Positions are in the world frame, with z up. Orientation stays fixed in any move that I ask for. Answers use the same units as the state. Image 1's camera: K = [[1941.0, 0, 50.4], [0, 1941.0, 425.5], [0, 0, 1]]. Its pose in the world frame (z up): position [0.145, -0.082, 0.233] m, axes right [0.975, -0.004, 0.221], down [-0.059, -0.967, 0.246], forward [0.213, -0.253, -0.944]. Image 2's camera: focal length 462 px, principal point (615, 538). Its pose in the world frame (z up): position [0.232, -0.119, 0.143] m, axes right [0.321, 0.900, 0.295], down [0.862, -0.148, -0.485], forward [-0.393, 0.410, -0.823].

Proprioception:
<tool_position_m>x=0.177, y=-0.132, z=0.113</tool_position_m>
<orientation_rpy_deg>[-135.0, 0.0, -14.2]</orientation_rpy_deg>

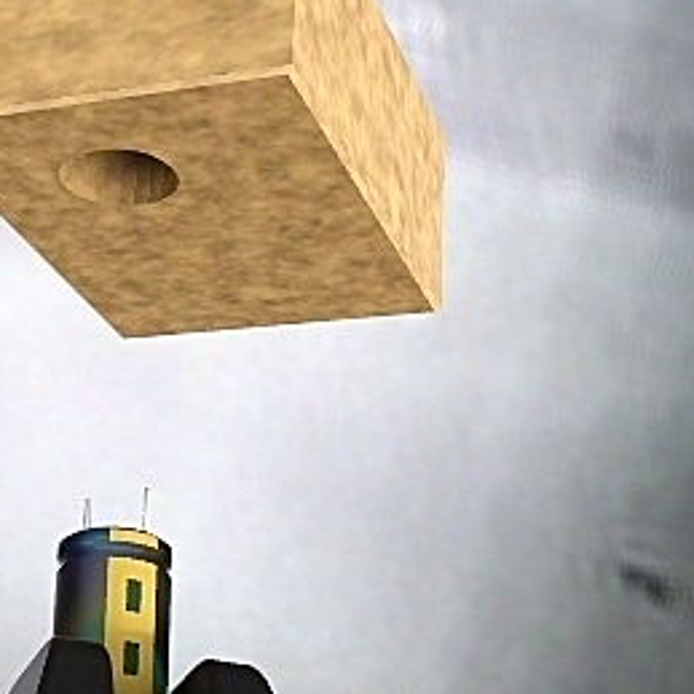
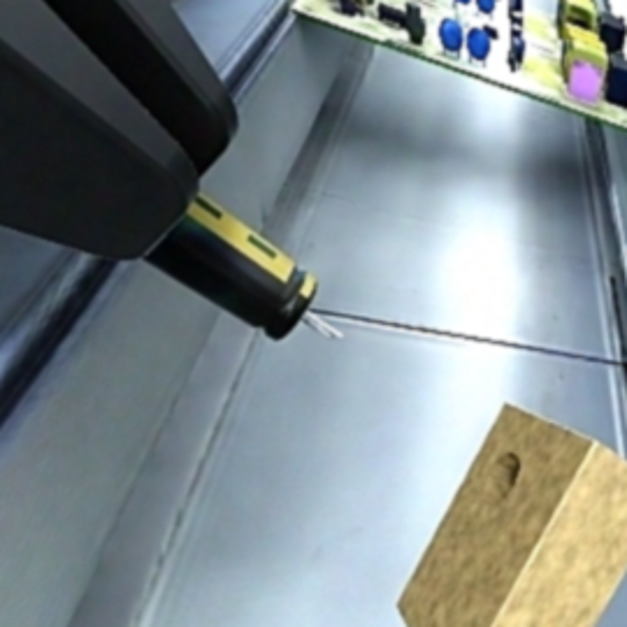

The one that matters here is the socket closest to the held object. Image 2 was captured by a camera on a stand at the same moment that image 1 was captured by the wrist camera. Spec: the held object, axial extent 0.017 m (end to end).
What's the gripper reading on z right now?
0.113 m
